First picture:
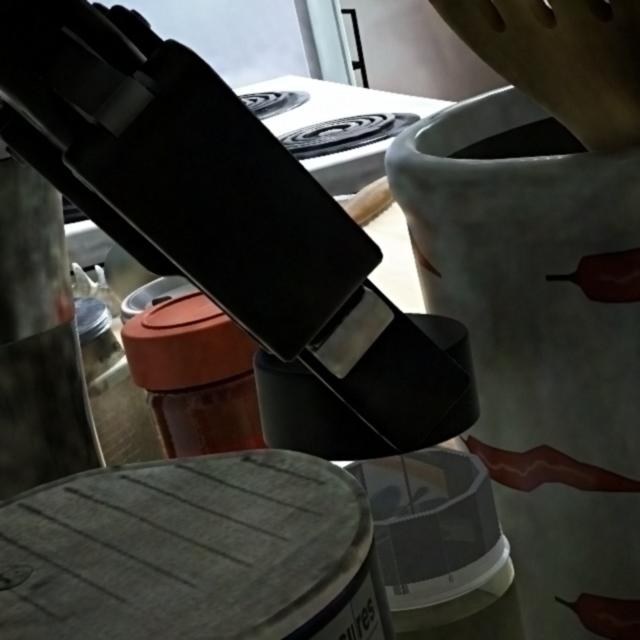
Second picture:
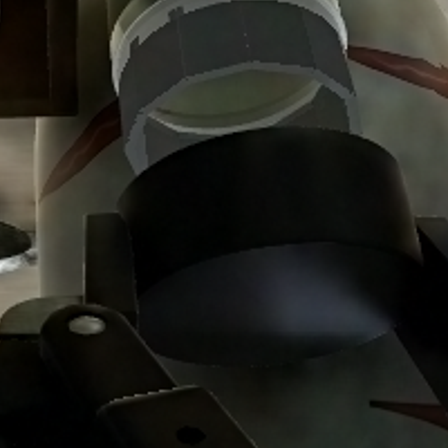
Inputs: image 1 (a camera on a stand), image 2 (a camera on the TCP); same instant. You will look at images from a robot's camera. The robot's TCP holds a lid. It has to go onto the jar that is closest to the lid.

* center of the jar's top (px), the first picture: (394, 483)
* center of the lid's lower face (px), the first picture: (371, 423)
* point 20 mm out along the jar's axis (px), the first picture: (377, 404)
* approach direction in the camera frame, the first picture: [0.21, 0.94, 0.27]
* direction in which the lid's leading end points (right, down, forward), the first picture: [0.15, 0.96, 0.24]
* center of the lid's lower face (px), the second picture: (255, 206)
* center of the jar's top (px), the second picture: (243, 143)
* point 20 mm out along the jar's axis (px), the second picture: (259, 233)
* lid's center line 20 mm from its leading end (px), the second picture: (273, 313)
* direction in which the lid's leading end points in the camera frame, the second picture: [-0.03, -0.82, 0.57]
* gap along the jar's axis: 16.1 mm
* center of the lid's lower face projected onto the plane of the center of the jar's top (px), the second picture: (242, 134)
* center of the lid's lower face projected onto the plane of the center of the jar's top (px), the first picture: (385, 487)
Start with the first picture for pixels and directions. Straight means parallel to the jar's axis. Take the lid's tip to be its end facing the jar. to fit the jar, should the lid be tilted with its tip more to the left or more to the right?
right
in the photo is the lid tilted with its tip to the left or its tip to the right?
left
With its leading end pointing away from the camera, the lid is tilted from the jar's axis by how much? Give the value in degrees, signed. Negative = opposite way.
-2
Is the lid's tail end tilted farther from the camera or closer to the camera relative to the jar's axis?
farther
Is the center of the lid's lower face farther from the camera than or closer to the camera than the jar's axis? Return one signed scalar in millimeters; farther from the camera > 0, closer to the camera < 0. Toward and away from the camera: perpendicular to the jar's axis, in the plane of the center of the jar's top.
-1.2
